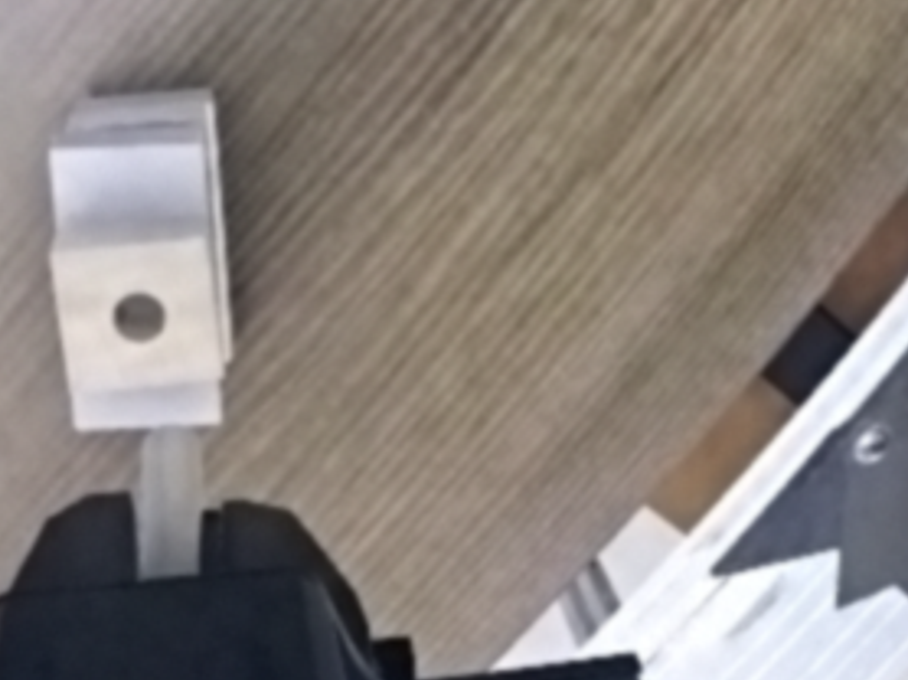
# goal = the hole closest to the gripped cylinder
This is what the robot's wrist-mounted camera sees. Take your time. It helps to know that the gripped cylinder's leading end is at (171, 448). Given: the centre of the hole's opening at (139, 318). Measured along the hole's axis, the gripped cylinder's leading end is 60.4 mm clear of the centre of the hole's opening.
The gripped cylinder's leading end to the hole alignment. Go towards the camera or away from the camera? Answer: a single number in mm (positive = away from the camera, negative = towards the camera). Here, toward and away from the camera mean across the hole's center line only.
2
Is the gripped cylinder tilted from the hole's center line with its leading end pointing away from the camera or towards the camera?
towards
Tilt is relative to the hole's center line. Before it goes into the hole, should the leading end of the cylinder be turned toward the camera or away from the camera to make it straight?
away
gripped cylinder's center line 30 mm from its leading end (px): (176, 570)
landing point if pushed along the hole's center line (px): (173, 307)
